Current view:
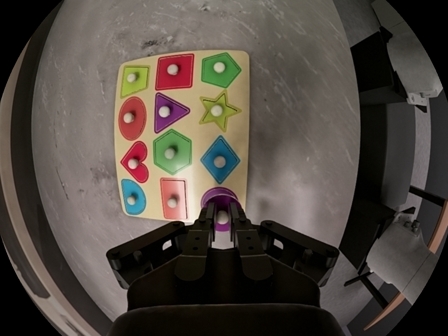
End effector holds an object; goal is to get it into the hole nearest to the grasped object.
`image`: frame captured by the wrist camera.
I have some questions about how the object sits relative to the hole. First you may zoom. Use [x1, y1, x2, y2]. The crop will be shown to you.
[160, 160, 260, 260]
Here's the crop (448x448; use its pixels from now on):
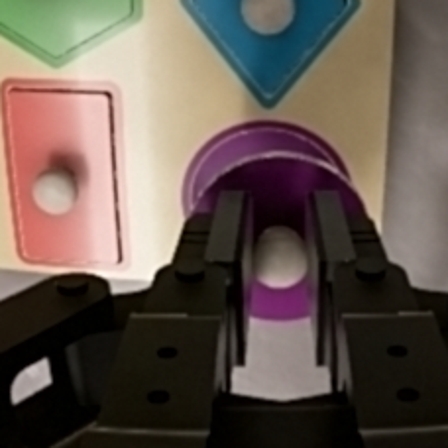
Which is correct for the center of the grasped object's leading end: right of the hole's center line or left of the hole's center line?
Right
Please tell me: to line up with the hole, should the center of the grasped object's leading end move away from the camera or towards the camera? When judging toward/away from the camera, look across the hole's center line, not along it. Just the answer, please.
Away
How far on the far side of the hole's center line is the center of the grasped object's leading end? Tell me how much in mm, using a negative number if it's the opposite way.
-8.1
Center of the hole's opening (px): (267, 202)
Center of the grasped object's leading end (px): (279, 237)
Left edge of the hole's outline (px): (190, 197)
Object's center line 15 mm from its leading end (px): (279, 267)
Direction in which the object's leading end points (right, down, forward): [0.00, -0.16, 0.99]
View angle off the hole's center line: 24.6°
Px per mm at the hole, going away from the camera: 3.2
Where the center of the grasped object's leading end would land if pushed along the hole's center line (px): (281, 176)
